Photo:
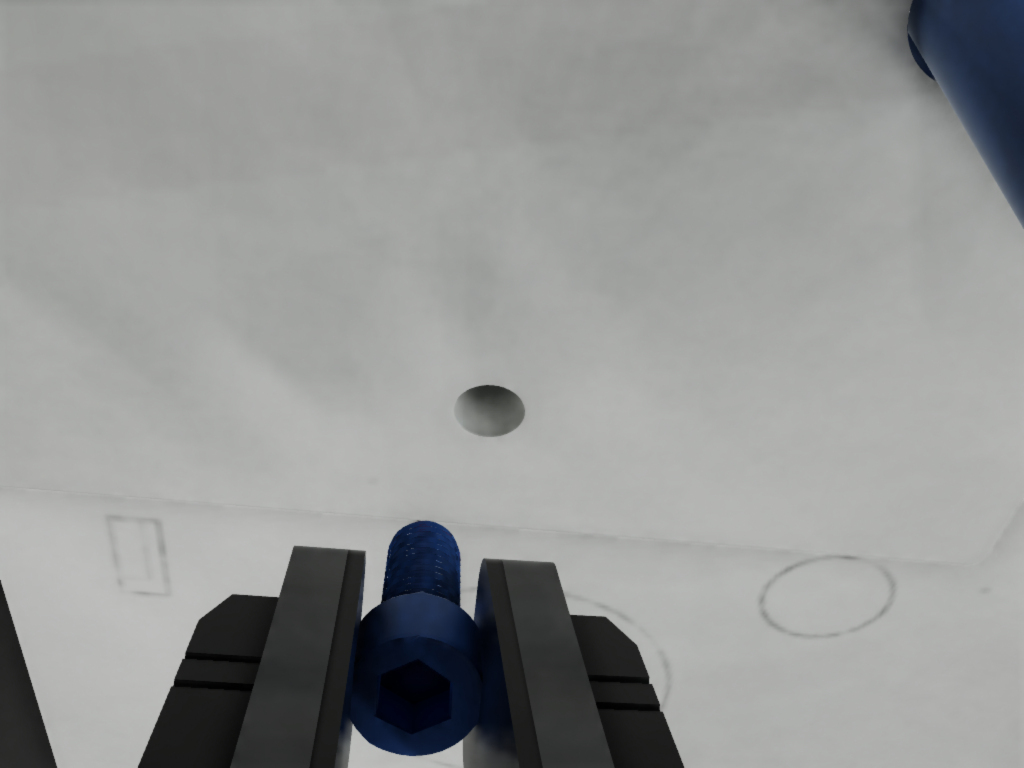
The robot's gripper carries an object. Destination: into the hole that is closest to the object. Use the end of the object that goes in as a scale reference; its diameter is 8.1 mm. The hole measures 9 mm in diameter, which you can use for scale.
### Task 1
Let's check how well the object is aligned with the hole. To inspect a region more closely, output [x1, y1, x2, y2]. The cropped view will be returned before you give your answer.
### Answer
[120, 208, 680, 768]
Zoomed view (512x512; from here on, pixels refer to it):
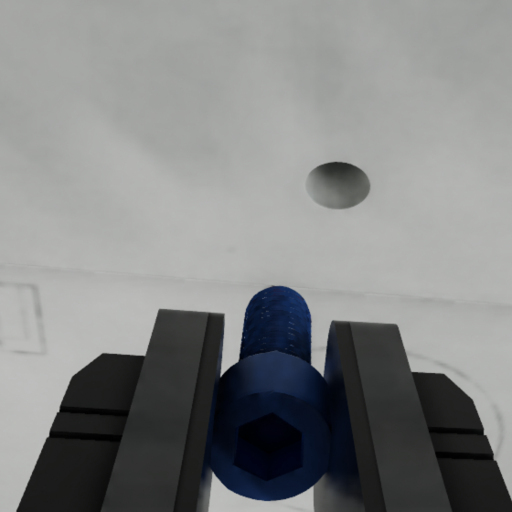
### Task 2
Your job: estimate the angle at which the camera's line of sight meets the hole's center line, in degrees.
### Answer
43.5
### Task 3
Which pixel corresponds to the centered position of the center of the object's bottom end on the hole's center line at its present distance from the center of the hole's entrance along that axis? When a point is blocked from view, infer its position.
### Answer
(333, 318)
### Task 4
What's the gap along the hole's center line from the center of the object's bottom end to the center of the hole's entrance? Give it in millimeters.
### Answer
23.7 mm
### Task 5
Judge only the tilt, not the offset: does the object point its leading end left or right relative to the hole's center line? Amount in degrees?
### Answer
1.2 degrees left
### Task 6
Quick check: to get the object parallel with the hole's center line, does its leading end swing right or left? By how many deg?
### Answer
1.2 degrees right
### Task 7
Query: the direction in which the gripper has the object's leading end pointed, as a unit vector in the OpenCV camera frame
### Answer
[-0.04, -0.31, 0.95]
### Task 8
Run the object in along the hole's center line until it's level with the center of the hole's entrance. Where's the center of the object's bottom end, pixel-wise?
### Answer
(289, 184)
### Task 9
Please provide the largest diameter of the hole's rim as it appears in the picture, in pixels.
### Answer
64
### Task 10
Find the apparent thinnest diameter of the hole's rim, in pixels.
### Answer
46
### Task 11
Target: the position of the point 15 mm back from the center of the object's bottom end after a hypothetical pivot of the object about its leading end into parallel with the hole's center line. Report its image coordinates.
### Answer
(269, 420)
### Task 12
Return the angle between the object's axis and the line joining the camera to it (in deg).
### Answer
27.0
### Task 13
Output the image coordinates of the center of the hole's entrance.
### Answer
(337, 186)
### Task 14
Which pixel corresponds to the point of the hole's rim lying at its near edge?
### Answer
(339, 162)
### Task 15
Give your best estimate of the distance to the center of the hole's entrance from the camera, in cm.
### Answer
14.5 cm
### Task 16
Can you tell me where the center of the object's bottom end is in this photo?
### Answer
(278, 315)
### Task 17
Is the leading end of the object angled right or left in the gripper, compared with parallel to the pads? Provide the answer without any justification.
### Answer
Right
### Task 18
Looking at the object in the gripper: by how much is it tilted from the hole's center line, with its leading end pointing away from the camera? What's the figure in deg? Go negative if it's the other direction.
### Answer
23.8
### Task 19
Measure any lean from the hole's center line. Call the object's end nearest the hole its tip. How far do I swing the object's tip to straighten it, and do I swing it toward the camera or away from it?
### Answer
23.8°, toward the camera
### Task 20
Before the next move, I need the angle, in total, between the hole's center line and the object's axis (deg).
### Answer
23.8
